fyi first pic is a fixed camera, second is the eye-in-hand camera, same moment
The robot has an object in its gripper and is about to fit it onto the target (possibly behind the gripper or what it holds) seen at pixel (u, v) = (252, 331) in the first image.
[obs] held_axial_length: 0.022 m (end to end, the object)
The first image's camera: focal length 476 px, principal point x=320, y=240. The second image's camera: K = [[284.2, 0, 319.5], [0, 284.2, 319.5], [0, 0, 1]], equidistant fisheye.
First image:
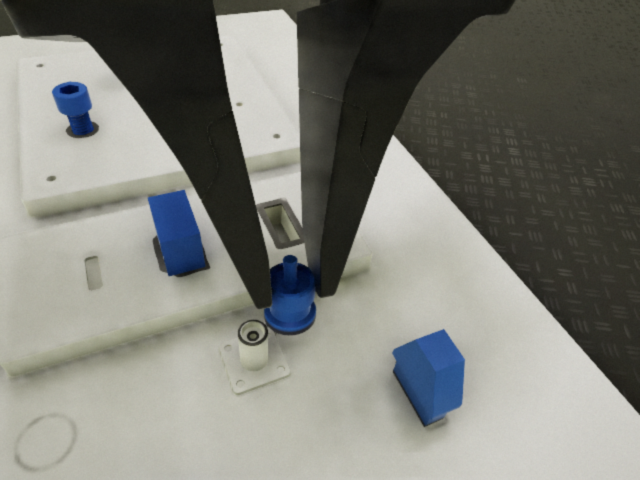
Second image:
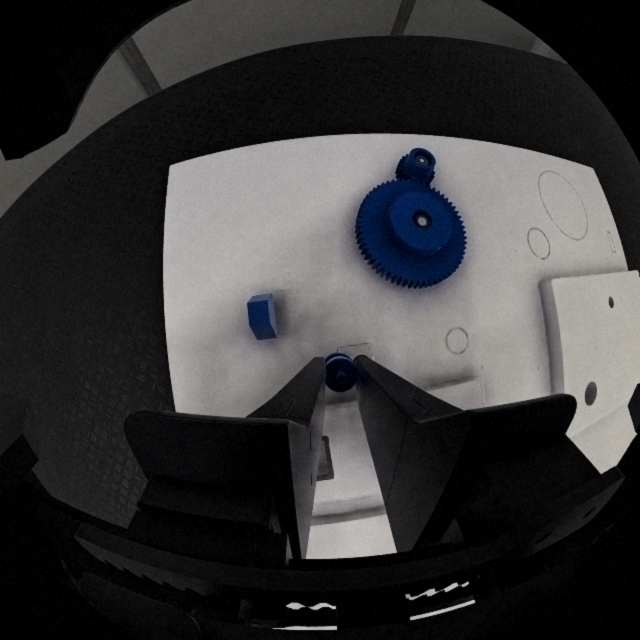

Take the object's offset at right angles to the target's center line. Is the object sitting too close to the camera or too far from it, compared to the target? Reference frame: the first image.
Too far
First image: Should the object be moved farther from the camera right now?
No
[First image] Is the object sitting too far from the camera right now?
Yes
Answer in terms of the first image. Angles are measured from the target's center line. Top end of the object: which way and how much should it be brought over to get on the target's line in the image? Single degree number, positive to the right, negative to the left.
2°
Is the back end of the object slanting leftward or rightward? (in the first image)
It slants leftward.
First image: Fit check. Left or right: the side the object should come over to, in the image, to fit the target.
Left
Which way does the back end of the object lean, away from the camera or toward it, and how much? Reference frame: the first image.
Away from the camera, 6 degrees.
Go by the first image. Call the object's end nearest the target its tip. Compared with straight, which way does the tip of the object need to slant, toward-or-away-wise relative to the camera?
Away from the camera
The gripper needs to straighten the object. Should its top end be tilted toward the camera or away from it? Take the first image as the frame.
toward
